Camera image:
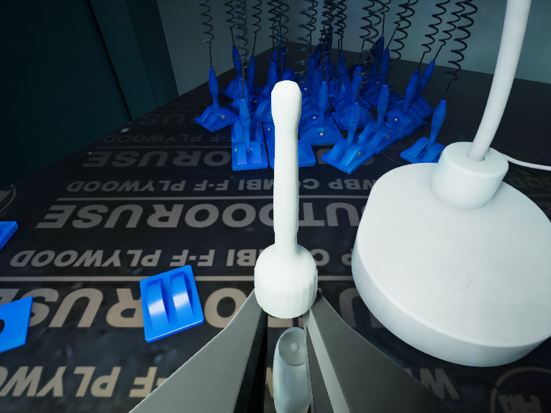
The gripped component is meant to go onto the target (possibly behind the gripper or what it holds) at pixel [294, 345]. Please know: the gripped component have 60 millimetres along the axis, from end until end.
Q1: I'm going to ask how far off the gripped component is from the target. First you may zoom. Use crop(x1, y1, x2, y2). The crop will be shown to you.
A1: crop(150, 193, 370, 413)
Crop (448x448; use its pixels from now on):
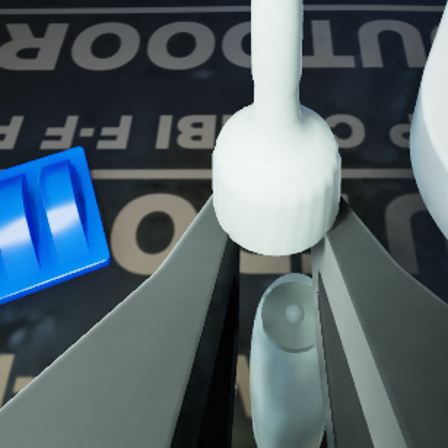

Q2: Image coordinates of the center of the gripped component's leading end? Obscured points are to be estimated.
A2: (276, 198)

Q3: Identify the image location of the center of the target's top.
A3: (294, 310)

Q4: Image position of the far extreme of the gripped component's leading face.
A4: (278, 147)

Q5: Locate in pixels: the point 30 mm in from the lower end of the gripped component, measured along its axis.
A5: (276, 46)

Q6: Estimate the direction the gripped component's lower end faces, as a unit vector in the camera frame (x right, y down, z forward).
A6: [0.02, 0.75, 0.66]

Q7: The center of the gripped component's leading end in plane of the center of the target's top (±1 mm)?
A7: no

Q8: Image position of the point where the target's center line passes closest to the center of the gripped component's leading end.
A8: (302, 172)

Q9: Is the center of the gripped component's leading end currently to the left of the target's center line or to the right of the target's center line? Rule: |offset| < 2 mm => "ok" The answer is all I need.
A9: left

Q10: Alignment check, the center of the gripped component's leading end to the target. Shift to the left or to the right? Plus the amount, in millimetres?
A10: right, 4 mm

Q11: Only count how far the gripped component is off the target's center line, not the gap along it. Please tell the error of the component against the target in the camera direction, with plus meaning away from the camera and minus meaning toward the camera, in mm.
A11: -5 mm

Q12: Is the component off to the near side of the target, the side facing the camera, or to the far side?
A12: near

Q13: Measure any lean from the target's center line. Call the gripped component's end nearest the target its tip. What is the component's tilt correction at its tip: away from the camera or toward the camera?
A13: The tip needs 2° away from the camera.

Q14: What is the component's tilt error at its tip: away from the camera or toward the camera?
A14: The tip is off by 2° toward the camera.
